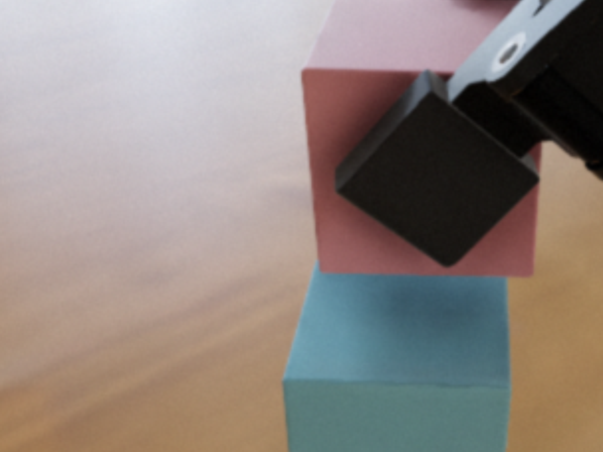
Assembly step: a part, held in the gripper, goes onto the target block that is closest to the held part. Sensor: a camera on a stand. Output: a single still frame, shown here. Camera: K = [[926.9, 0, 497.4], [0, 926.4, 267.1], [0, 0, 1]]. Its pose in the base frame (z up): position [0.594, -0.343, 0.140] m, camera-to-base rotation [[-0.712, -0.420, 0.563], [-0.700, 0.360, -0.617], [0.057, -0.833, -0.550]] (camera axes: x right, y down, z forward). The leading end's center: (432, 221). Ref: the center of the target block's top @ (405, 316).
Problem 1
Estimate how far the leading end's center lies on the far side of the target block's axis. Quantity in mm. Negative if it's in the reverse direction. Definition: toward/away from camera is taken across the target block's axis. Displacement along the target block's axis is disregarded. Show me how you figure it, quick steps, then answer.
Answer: Leading end at (432, 221), target block at (405, 316)
Gap along the axis ≈ 7.5 mm
Pushed straight on, it lands at (431, 262)
Its miss has a component of 53.8 px away from the camera
Scale that way ≈ 3.8 px/mm
Offset = 53.8 / 3.8 = 14.2 mm
Final answer: 14.2

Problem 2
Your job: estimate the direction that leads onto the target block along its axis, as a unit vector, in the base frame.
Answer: [0.00, 0.00, -1.00]

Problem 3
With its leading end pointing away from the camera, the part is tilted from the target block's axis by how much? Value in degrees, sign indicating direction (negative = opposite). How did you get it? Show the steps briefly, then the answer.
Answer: If it were straight, the part would be seen about 59° from end-on
It's seen about 59° from end-on
Its tail end leans 59 - 59 = 0°
Final answer: 0

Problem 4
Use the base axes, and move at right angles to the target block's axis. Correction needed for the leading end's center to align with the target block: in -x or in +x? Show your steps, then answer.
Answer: Move right ≈ -3.8 mm, along [-0.67, -0.75, 0.00]
Move away from the camera ≈ -14.2 mm, along [0.75, -0.67, 0.00]
x: -3.8 × -0.67 + -14.2 × 0.75 = -8.1 mm
Final answer: -x

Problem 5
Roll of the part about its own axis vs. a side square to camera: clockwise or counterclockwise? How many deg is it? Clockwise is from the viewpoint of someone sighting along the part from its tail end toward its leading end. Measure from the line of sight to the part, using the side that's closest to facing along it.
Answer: 3° clockwise

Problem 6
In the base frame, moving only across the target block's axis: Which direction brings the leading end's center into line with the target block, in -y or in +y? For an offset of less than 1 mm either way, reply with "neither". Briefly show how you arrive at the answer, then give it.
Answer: Move right ≈ -3.8 mm, along [-0.67, -0.75, 0.00]
Move away from the camera ≈ -14.2 mm, along [0.75, -0.67, 0.00]
y: -3.8 × -0.75 + -14.2 × -0.67 = 12.4 mm
Final answer: +y

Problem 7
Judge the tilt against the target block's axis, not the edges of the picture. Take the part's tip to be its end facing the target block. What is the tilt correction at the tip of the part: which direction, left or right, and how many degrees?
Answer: Left, 2°

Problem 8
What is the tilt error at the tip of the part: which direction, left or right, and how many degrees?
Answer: Right, 2°

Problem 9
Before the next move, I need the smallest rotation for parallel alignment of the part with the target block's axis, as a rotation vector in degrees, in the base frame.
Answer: [1, -1, 0]

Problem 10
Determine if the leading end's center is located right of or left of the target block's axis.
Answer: Right
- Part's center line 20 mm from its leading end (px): (430, 99)
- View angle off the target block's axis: 53°
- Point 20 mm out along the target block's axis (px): (405, 194)
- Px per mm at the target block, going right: 7.0
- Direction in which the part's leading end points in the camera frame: [-0.03, 0.83, 0.55]
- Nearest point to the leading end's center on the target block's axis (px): (405, 273)
